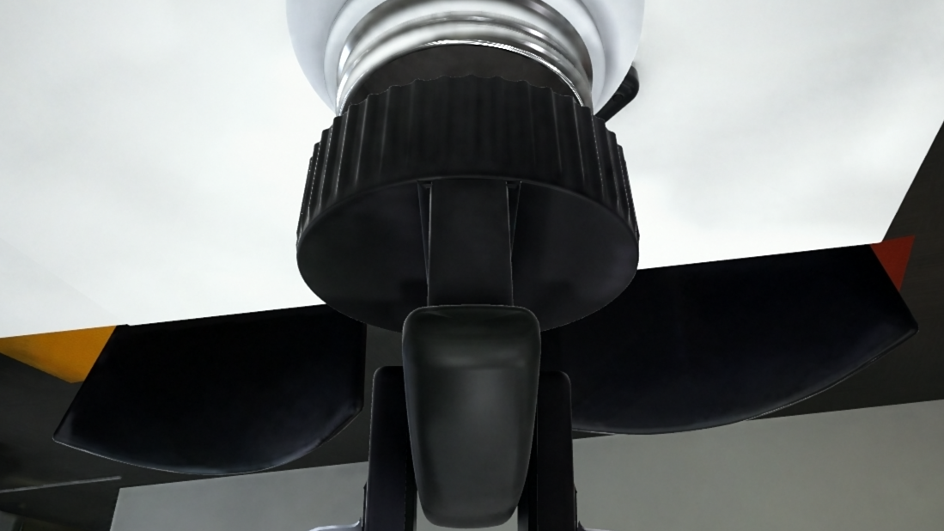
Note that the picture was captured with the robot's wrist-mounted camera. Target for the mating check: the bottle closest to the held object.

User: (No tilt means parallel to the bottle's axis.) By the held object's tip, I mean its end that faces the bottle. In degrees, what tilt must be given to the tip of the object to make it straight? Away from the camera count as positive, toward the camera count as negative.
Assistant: +3°
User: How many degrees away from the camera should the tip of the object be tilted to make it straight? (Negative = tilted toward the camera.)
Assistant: 3°
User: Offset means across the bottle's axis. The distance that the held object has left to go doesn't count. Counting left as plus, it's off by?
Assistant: -1 mm
